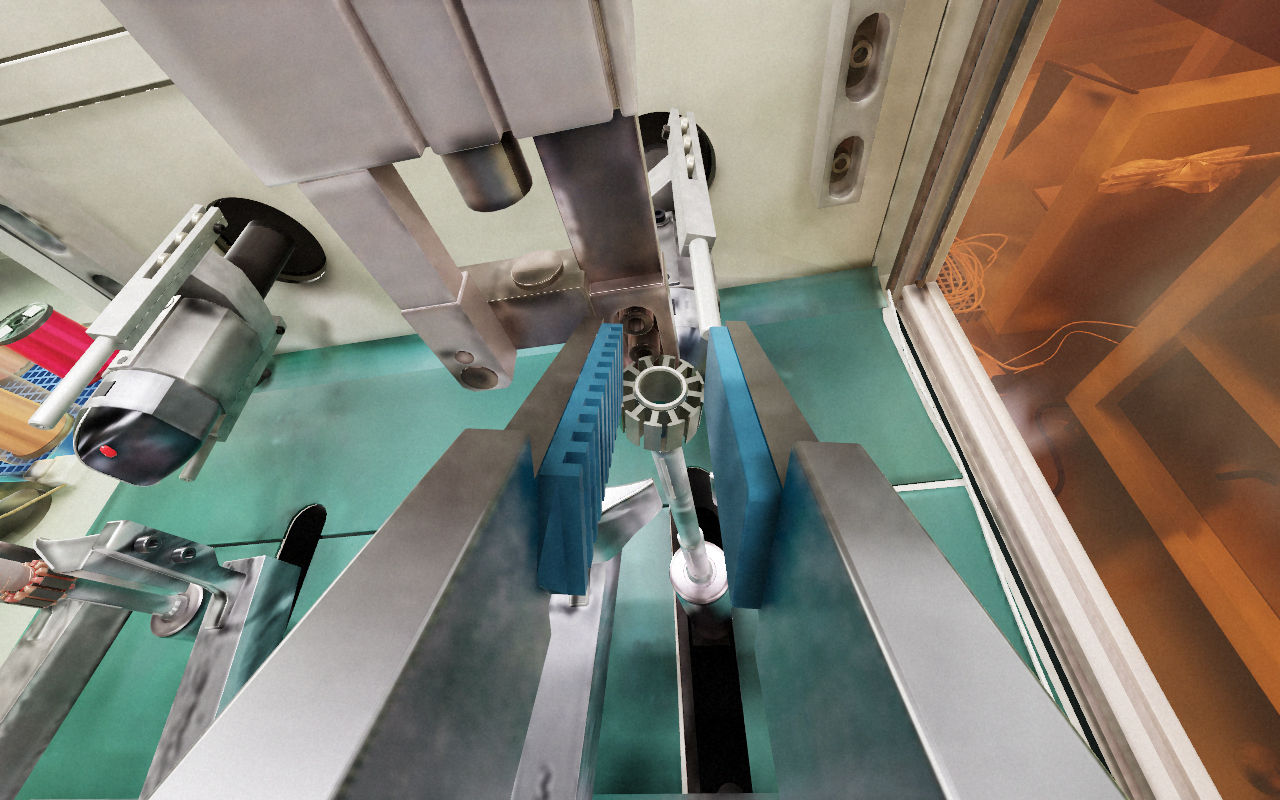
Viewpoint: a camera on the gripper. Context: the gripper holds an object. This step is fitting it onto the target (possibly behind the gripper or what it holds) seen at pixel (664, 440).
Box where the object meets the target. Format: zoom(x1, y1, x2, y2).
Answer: zoom(580, 350, 710, 480)
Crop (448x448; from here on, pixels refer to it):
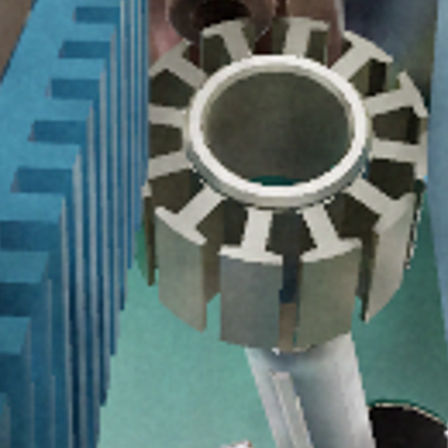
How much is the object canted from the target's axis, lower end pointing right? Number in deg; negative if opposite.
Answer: -10
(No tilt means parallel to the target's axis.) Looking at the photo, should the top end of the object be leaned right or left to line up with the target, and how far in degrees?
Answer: Left, 10°
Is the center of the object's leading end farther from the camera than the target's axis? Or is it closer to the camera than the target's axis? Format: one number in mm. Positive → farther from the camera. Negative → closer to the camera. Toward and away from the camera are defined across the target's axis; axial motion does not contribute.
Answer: 0
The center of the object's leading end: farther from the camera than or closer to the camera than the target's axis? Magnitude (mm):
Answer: 0 mm
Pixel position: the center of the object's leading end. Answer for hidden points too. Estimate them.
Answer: (271, 233)
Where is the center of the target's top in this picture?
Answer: (290, 312)
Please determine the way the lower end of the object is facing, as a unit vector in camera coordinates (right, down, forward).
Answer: [0.00, 0.57, 0.82]
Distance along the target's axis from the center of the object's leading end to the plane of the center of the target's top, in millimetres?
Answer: 11 mm
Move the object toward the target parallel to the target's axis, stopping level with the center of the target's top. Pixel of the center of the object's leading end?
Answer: (294, 316)
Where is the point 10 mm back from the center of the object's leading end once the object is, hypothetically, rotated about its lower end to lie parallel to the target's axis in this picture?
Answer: (247, 142)
